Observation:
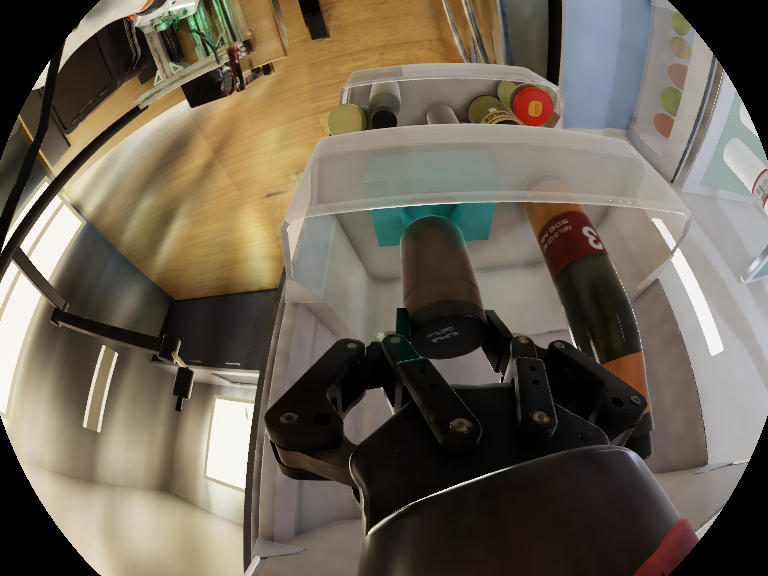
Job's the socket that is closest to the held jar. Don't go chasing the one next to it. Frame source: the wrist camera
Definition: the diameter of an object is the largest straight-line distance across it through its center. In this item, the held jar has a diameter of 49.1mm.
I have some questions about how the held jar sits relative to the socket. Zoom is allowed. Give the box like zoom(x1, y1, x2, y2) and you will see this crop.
zoom(300, 120, 590, 410)
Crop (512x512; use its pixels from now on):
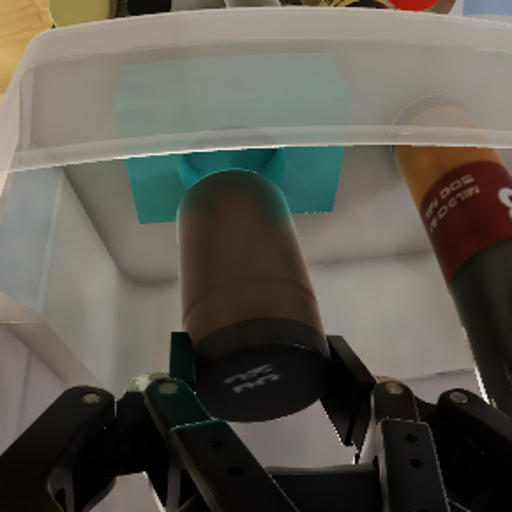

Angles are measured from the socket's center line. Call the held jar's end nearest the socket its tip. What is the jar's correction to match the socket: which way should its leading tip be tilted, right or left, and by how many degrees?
Right, 2 degrees

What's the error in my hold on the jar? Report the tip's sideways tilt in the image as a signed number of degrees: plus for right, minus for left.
-2°

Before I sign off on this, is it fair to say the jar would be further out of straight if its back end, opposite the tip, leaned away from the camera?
No

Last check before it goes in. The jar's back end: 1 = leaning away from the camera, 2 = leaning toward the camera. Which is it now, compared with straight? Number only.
2

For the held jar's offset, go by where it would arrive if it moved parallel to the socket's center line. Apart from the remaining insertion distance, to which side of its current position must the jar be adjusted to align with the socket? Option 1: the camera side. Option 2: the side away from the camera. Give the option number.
1

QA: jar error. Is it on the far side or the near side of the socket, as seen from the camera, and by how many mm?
Far side, 6.5 mm
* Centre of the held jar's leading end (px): (231, 210)
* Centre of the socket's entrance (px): (233, 168)
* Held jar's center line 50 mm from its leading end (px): (246, 293)
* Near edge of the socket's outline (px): (227, 126)
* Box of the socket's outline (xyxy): [179, 126, 286, 205]
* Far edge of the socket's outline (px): (237, 205)
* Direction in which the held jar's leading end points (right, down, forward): [0.01, -0.74, 0.68]
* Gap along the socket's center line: 20.1 mm
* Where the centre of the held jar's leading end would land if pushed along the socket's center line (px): (227, 179)
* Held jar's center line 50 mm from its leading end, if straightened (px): (242, 306)
